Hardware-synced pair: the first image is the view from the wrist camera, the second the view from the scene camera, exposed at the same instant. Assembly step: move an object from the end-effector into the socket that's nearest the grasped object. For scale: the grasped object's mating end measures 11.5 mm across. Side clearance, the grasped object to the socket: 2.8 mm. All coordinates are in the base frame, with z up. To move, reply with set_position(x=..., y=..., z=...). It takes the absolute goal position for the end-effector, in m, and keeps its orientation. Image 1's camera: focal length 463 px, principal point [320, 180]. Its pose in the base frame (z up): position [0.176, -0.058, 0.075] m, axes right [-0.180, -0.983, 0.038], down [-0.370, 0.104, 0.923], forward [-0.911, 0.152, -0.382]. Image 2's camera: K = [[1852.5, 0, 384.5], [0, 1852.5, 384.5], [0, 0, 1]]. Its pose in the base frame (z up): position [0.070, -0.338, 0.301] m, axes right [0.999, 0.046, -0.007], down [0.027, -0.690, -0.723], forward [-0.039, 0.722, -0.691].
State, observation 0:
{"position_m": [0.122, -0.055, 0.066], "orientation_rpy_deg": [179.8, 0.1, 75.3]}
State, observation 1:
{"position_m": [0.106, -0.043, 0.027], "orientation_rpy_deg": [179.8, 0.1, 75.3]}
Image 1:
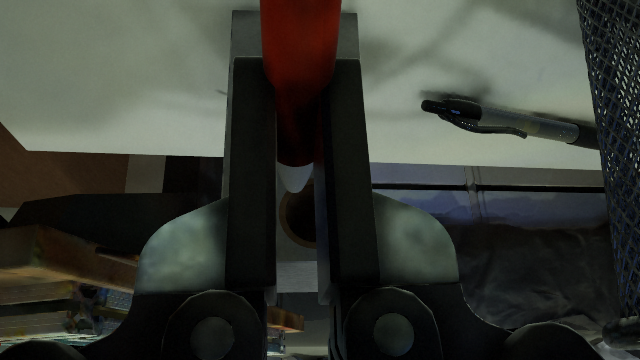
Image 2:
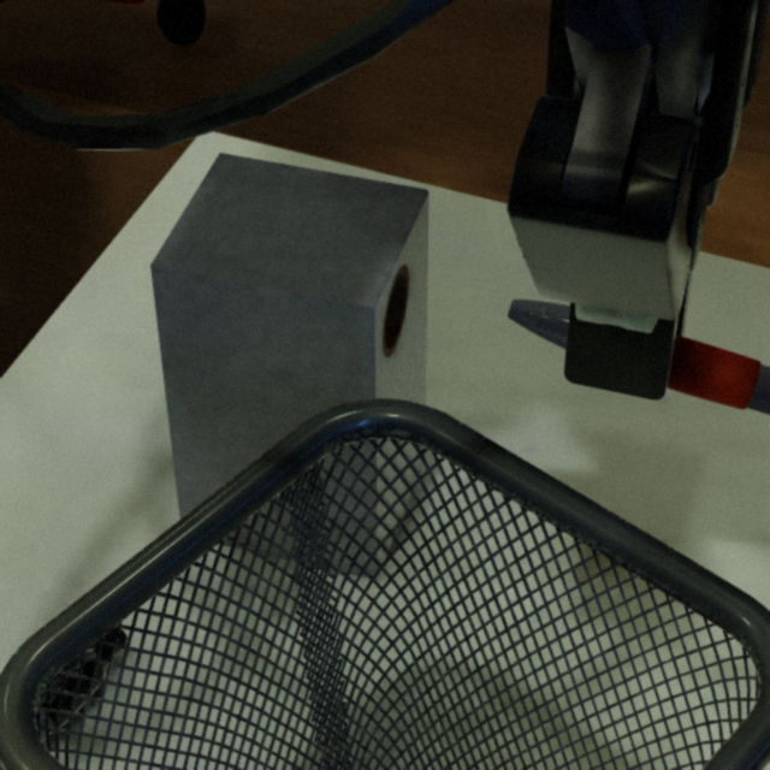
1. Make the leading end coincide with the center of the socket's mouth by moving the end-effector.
set_position(x=0.081, y=-0.043, z=0.026)
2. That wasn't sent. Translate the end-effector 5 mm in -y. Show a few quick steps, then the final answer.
Now at [0.106, -0.043, 0.027]
Move by [0.000, -0.005, 0.000]
x: 0.106 + 0.000 = 0.106
y: -0.043 - 0.005 = -0.048
z: 0.027 + 0.000 = 0.027
So: set_position(x=0.106, y=-0.048, z=0.027)
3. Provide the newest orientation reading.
[179.8, 0.1, 75.3]
